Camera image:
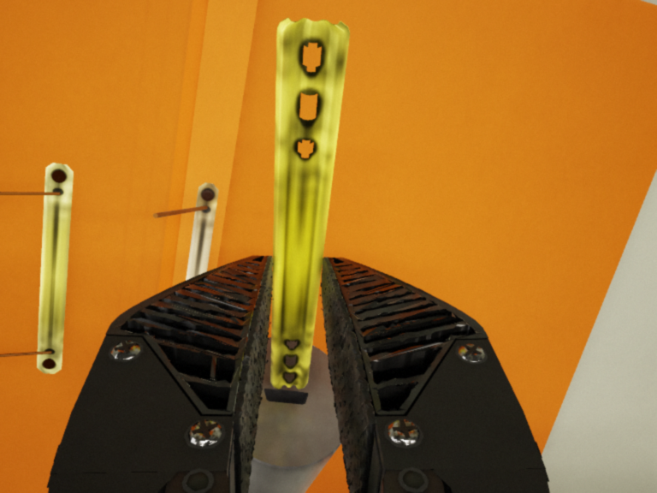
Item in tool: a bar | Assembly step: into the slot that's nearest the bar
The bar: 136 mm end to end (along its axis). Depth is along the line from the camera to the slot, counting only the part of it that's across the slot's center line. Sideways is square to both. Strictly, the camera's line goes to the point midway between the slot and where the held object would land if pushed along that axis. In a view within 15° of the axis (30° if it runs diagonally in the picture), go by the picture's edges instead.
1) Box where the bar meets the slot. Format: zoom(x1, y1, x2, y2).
zoom(260, 310, 370, 420)
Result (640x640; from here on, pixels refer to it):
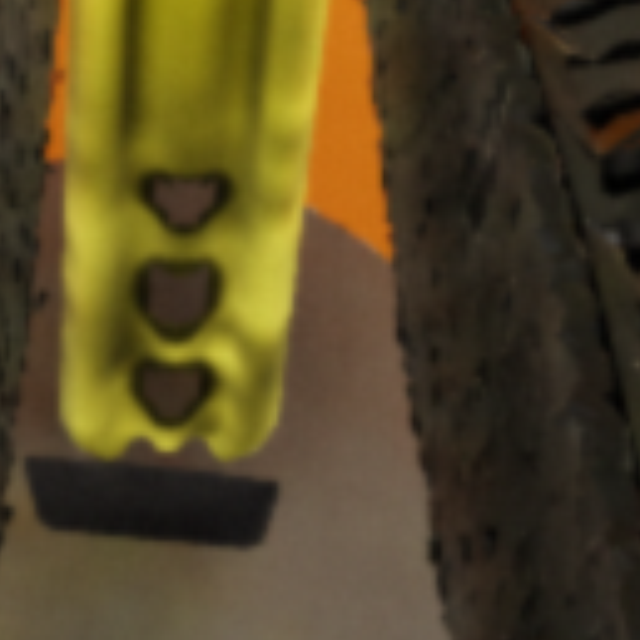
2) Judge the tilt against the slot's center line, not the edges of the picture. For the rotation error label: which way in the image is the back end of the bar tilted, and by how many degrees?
Left, 10°
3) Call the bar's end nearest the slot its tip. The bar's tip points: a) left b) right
b
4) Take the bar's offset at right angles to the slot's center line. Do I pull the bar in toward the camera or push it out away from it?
Pull it in toward the camera, 2.0 mm.
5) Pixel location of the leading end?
(168, 446)
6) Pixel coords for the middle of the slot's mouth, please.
(152, 502)
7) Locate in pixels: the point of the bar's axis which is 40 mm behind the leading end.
(193, 84)
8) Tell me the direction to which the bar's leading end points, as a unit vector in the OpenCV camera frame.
[-0.09, 0.67, 0.73]
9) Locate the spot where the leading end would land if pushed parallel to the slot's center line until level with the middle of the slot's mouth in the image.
(155, 472)
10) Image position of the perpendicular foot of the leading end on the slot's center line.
(164, 477)
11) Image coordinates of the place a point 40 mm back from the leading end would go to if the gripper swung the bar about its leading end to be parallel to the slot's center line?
(332, 99)
